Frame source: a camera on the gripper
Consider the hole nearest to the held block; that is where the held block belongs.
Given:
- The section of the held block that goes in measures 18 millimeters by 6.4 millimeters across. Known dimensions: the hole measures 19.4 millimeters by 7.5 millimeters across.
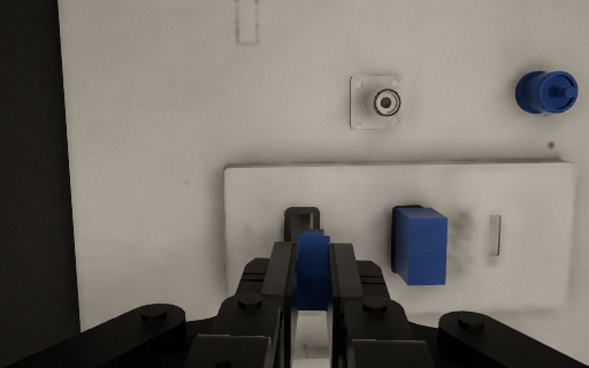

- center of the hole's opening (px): [302, 242]
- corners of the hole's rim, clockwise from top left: [290, 213], [313, 213], [313, 270], [291, 271]
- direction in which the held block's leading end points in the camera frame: [0.04, -0.25, 0.97]
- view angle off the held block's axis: 22 degrees
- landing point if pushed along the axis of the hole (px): [310, 247]
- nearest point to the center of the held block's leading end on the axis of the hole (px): [304, 250]

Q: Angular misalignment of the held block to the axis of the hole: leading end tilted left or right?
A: right

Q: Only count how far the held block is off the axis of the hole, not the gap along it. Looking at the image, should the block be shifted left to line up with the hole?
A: Yes

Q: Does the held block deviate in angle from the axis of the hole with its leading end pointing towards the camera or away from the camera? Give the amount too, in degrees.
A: towards, 4 degrees

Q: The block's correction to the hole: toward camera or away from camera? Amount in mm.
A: Toward camera, 2.6 mm.

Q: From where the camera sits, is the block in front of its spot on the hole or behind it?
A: behind
